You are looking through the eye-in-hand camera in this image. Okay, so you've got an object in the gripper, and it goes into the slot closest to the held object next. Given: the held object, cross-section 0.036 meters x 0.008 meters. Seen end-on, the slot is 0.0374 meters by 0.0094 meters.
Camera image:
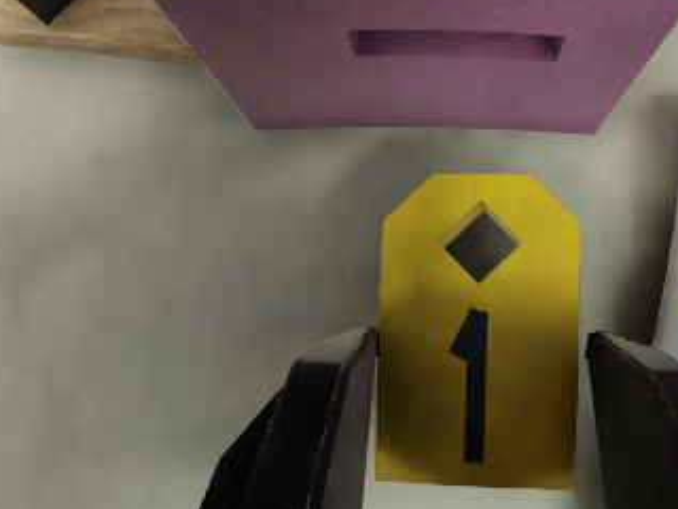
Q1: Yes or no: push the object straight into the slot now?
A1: No. Twist the object 9° clockwise, as seen from its rear end. Shift the object 5.0 mm to the left and 14.8 mm toward the viewer. Then guide it straight in.
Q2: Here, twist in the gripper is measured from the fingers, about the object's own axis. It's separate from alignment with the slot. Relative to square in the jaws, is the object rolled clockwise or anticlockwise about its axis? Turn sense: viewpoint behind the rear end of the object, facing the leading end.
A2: Anticlockwise
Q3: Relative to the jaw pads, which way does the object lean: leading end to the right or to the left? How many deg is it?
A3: 0°
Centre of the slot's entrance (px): (456, 43)
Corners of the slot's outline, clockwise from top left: (347, 30), (565, 36), (555, 61), (354, 56)
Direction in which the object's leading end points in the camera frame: [0.03, -1.00, 0.07]
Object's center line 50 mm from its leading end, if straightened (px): (480, 445)
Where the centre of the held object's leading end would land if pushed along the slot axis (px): (482, 80)
